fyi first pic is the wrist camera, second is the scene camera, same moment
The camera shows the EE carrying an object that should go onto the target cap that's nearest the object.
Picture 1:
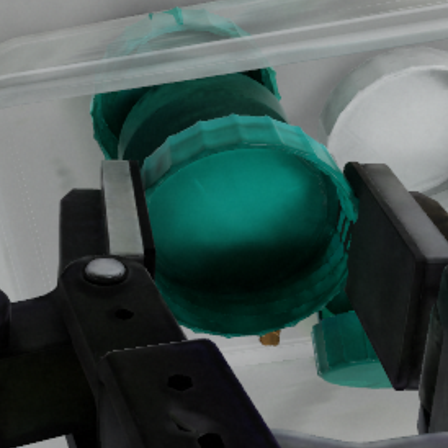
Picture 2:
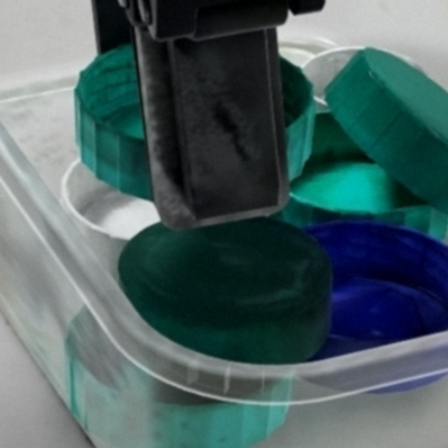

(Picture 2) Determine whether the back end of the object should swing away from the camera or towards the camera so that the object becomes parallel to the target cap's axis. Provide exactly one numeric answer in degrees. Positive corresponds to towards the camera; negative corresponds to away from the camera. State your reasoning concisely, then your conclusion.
If it were straight, the object would be seen about 60° from end-on
It's seen about 60° from end-on
Its back end leans 60 - 60 = 0°
=> 0
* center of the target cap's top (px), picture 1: (211, 174)
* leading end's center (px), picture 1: (233, 208)
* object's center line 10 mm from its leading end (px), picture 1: (242, 239)
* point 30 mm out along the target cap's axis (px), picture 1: (230, 258)
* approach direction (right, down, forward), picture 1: [0.02, -0.46, 0.89]
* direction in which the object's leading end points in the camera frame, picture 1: [0.01, -0.47, 0.88]
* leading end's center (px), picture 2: (193, 151)
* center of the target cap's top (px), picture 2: (225, 265)
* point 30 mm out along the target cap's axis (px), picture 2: (231, 116)
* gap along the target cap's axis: 23.2 mm
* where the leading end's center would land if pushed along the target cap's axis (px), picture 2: (189, 266)
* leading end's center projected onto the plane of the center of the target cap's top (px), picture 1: (217, 147)
